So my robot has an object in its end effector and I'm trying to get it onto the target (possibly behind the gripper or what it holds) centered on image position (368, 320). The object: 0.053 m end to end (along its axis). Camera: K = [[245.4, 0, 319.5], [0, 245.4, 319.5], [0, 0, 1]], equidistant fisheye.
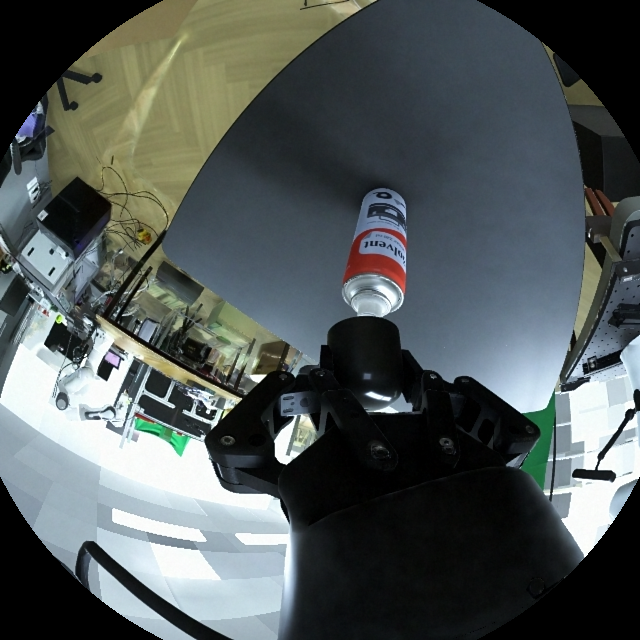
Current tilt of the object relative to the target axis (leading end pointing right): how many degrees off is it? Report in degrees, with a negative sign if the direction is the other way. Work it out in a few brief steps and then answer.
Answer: Leading end at [363, 336]
50 mm back along its center line: [365, 404]
If it were straight, that would be at [349, 403]
The difference has a component of 15.4 px right
At about 1.57 px/mm, that's 15.4 / 1.57 = 9.8 mm
Its tail end leans asin(9.8 / 50) = 11° that way, so its leading end points left
So: -11

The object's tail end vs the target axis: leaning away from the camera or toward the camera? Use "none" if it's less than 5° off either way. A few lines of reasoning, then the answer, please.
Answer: If it were straight, the object would be seen about 61° from end-on
It's seen about 60° from end-on
Its tail end leans 61 - 60 = 1° toward the camera, so its leading end points away from the camera
So: none
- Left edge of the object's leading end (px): [327, 336]
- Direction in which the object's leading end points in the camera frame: [0.05, -0.83, 0.56]
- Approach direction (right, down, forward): [0.24, -0.83, 0.50]
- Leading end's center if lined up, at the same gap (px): [365, 336]
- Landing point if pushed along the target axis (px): [366, 319]
